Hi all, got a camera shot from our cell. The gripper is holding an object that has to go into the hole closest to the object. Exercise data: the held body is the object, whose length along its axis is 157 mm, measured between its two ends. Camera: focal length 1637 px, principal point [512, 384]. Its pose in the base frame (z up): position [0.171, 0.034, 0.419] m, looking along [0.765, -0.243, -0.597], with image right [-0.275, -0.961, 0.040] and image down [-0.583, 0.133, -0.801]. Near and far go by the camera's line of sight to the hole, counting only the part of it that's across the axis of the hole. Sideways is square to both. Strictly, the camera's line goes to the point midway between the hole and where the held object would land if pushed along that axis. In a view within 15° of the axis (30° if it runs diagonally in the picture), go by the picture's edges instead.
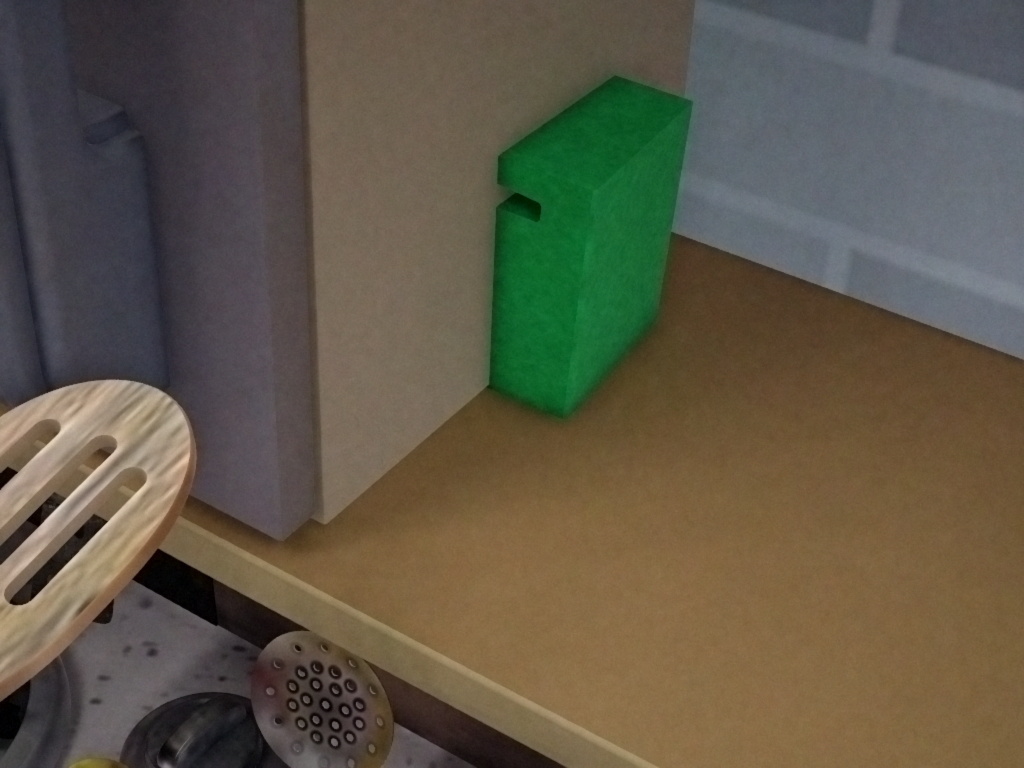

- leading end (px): [159, 393]
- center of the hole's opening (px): [455, 179]
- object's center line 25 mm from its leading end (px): [30, 522]
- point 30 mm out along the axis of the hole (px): [356, 259]
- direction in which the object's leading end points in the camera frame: [0.52, -0.64, 0.57]
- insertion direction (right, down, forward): [0.49, -0.50, 0.71]
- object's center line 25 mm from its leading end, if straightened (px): [27, 497]
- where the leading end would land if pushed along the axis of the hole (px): [461, 155]

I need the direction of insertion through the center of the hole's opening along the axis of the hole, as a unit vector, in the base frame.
[0.70, -0.71, 0.00]

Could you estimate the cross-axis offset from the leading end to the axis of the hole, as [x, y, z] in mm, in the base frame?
[0.7, 0.7, -4.9]

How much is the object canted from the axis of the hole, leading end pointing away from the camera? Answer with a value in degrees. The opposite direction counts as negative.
-9

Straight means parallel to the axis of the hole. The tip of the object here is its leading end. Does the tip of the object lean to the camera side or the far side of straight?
It leans to the camera side, by 9°.

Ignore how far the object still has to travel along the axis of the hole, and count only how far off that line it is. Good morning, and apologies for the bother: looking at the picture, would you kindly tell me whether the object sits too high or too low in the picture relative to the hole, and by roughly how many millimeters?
Too high, by 3 mm

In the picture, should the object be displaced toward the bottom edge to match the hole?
Yes

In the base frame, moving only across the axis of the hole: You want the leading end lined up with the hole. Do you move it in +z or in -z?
-z

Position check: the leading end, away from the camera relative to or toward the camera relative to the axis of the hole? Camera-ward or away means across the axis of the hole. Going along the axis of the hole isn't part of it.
toward

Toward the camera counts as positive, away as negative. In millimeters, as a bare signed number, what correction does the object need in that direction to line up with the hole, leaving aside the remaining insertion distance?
-4
